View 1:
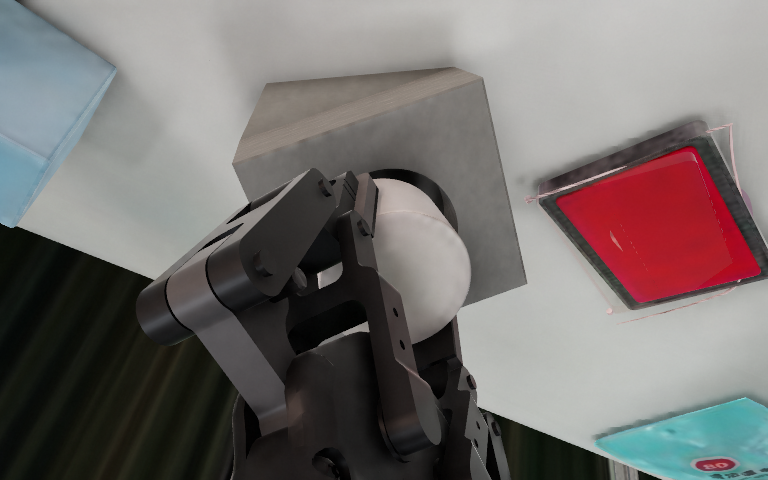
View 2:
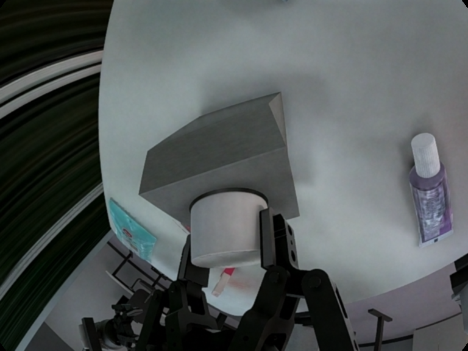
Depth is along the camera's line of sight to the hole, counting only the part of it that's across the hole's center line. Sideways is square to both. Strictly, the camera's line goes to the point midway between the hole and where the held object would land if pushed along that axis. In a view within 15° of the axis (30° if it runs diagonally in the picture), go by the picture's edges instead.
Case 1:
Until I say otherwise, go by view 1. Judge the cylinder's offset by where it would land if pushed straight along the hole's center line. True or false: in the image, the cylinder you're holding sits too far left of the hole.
True
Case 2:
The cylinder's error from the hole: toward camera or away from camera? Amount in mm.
Toward camera, 1.8 mm.
